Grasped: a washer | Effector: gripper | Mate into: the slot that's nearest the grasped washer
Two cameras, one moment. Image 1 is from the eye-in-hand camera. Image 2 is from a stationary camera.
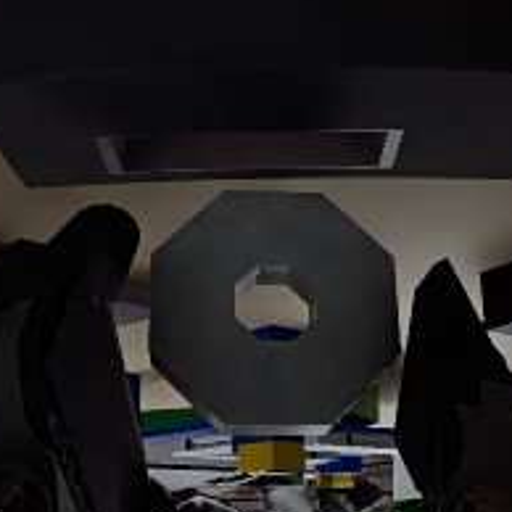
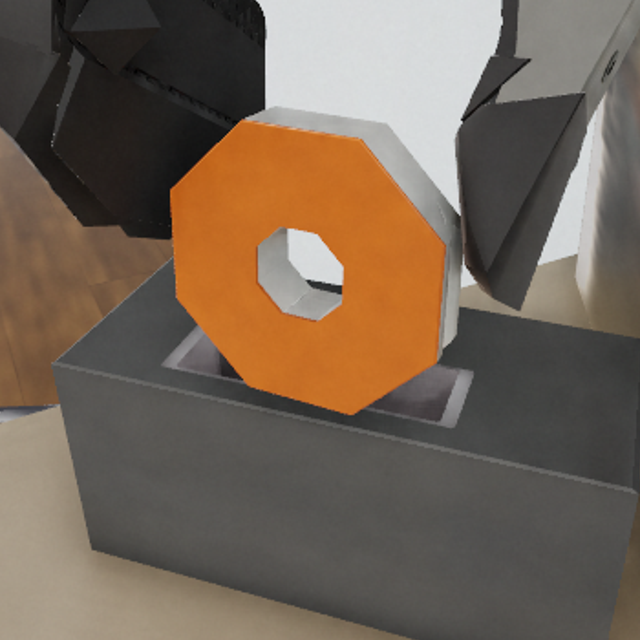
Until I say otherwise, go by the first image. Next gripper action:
Tilt the washer's back end 5° away from the camera, pivoting on its leading end. Roll it 5° counterclockwise, as seen from its back end. Move the washer 3.5 mm left and 10.2 mm towards the camera. Then slide it straight in.
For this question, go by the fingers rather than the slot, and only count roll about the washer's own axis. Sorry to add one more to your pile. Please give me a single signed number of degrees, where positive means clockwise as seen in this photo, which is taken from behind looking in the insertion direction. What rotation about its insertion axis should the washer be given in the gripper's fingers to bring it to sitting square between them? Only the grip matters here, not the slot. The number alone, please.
-6
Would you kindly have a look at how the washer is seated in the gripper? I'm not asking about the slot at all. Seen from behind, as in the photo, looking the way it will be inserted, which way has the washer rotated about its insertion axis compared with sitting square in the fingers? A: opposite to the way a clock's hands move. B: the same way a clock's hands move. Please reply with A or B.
B
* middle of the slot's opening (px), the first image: [249, 150]
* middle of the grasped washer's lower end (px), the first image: [270, 202]
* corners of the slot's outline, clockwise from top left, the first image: [108, 138], [388, 131], [378, 166], [122, 172]
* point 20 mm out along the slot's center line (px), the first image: [250, 266]
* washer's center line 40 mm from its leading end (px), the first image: [275, 430]
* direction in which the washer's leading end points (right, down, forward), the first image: [-0.01, -0.96, 0.28]
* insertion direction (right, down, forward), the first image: [-0.01, -0.98, 0.20]
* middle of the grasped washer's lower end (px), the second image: [312, 385]
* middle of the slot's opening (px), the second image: [317, 368]
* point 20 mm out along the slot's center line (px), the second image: [314, 261]
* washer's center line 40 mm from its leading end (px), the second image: [315, 121]
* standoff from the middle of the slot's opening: 5.1 mm
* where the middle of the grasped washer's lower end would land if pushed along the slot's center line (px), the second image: [313, 412]
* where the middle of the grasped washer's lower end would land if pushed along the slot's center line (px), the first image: [270, 176]
